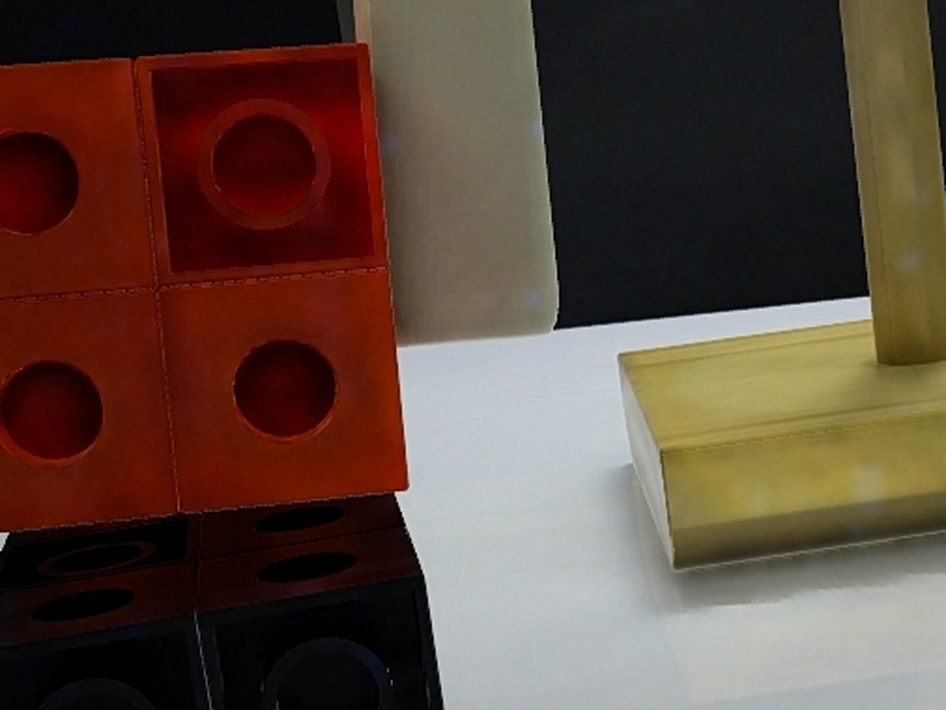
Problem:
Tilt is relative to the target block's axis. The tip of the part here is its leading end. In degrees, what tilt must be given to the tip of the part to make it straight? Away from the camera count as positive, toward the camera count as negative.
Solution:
+5°
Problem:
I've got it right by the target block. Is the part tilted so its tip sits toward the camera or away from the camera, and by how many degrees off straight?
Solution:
Tip toward the camera, 5°
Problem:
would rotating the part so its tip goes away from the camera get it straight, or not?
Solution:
yes
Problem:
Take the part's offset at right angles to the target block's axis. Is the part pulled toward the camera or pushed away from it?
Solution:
pushed
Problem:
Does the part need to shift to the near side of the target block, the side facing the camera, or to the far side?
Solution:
near
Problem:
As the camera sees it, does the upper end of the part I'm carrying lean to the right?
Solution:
Yes
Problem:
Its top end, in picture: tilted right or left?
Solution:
right
